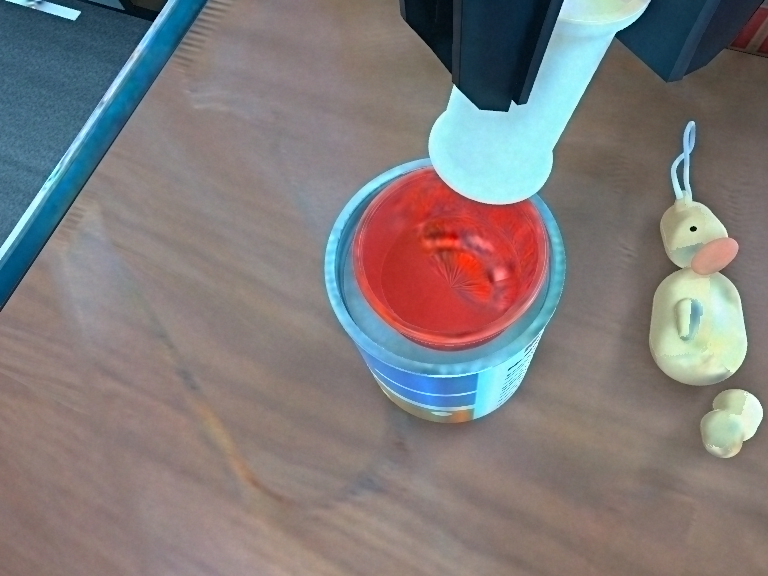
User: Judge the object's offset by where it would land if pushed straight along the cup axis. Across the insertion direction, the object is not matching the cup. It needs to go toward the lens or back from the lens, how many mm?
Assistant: Toward the lens, 19 mm.
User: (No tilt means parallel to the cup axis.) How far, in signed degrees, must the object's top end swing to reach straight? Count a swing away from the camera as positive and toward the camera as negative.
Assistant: -5°
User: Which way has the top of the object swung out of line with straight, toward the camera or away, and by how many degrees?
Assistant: Away from the camera, 5°
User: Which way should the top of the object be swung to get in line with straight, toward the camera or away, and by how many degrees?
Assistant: Toward the camera, 5°
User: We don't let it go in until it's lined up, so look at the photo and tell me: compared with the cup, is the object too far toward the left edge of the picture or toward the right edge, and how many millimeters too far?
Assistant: Toward the right edge, 9 mm
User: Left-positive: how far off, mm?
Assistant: -9 mm
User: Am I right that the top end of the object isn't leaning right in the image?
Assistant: No
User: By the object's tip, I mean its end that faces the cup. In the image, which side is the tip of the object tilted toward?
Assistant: Left
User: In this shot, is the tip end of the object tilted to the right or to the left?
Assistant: It's tilted to the left.
